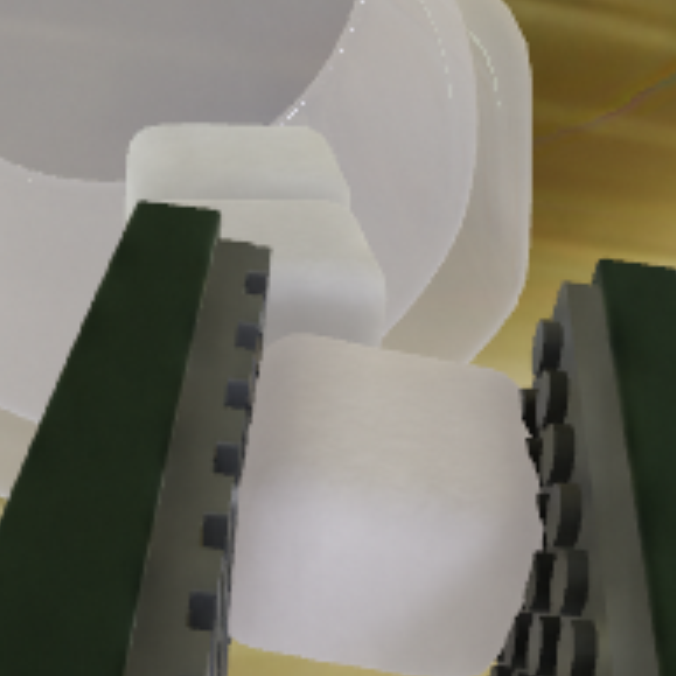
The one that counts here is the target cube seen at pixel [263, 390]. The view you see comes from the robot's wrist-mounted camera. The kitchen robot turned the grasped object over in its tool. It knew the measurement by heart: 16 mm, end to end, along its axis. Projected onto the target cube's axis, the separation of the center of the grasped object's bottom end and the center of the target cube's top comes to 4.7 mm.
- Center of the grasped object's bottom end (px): (379, 418)
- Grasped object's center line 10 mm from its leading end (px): (377, 525)
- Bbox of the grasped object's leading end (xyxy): [239, 311, 528, 513]
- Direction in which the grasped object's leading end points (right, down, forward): [-0.02, -0.55, 0.84]
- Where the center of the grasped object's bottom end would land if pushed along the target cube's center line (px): (362, 377)
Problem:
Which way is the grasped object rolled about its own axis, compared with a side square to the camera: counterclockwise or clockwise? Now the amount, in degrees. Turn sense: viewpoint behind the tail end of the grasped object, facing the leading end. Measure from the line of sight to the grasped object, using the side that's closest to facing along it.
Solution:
Clockwise, 11°
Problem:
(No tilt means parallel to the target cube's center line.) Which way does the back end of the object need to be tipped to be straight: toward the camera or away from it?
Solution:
The back end needs to be tipped away from the camera.
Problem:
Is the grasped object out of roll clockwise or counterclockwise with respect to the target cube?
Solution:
Clockwise
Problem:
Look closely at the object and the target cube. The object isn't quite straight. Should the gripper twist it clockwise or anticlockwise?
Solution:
anticlockwise
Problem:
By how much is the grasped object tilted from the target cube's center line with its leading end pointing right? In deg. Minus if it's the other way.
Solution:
14
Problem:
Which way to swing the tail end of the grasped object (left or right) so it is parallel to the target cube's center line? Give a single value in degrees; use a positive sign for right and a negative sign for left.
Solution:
14
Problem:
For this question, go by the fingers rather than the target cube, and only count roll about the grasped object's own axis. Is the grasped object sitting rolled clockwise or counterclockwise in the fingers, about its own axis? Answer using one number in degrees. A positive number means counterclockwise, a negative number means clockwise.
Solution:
-5
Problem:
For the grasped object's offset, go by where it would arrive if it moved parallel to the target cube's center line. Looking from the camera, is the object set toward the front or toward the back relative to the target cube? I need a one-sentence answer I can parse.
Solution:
It is set toward the back.
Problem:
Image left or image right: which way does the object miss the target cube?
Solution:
Image right
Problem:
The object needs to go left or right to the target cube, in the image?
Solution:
Left
